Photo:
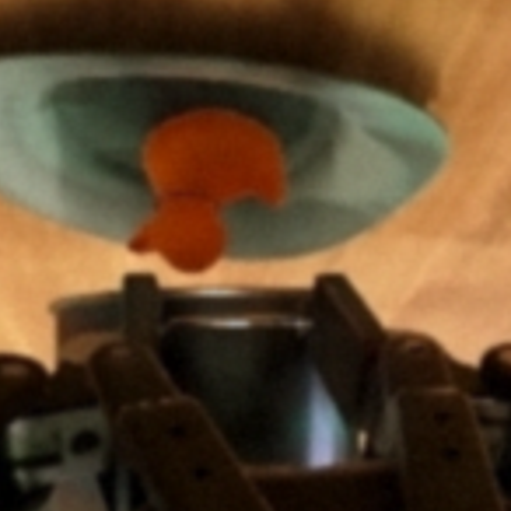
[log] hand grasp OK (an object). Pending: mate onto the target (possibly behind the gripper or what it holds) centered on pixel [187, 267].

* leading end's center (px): (206, 306)

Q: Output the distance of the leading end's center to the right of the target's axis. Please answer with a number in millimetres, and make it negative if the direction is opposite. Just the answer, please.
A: 7
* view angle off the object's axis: 84°
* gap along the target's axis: 13 mm

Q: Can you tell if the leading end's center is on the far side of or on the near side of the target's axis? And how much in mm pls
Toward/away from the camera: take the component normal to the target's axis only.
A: Unclear from this view: probably between 10 mm to the near side and 2 mm to the far side. I'd look again from closer, or from another side.
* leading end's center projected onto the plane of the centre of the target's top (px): (209, 267)

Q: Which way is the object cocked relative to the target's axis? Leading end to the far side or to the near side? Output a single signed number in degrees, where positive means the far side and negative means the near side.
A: -14

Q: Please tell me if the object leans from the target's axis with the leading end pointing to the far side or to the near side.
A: near side

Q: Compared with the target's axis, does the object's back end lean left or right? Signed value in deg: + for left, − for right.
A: -6

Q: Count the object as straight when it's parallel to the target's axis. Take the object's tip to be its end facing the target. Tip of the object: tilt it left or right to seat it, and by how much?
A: Right by 6°
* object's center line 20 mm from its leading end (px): (207, 372)
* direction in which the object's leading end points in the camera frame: [0.00, -0.96, 0.29]
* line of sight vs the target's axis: 66°
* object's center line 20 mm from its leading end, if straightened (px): (200, 369)
